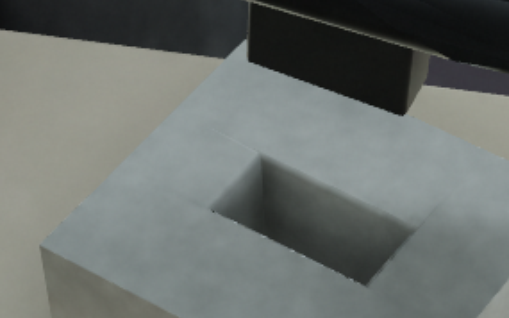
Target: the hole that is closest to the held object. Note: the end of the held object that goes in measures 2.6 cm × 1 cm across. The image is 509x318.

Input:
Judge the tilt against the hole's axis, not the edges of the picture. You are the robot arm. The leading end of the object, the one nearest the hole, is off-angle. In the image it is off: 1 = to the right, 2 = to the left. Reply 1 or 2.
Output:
2
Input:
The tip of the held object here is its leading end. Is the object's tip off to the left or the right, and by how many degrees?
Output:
The left, 4°
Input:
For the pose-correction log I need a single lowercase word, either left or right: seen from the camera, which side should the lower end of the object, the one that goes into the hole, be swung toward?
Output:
right
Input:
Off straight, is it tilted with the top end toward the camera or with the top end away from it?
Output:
Top toward
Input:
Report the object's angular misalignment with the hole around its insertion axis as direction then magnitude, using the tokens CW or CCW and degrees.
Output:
CCW 11
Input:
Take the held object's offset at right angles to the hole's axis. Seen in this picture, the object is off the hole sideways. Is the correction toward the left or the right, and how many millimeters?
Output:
Toward the left, 4.7 mm
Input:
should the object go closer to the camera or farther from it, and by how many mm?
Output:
closer to the camera, 1.2 mm
